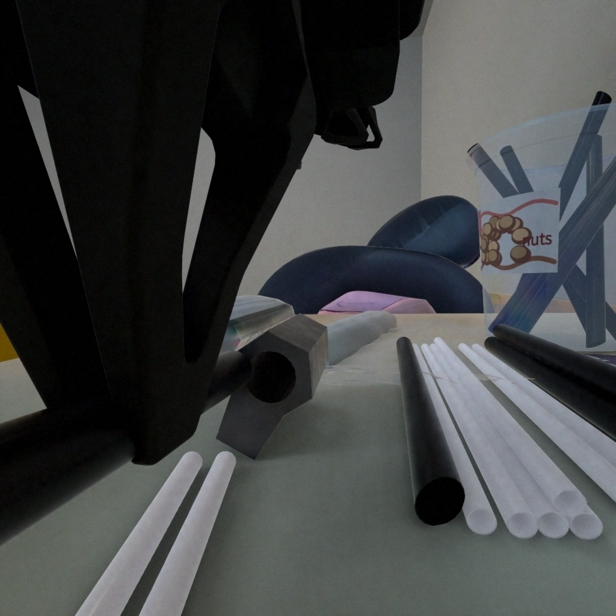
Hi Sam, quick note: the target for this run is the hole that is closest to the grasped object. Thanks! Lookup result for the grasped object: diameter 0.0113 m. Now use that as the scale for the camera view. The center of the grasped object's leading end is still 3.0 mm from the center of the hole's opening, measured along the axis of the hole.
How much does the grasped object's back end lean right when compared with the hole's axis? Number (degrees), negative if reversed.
0

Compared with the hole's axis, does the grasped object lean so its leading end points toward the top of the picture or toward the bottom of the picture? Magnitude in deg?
5° down

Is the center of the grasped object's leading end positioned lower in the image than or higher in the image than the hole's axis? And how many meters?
0.003 m higher

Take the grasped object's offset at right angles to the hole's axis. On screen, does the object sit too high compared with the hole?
Yes

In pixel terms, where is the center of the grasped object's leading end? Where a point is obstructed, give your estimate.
(233, 369)

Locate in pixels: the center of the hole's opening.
(270, 377)

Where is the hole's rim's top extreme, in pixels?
(269, 351)

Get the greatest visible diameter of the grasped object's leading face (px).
39

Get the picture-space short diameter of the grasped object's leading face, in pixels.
37

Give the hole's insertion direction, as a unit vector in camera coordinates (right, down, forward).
[0.15, -0.08, 0.99]

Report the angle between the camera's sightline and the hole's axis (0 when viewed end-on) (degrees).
21

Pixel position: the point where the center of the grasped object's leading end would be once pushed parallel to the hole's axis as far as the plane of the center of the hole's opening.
(236, 367)
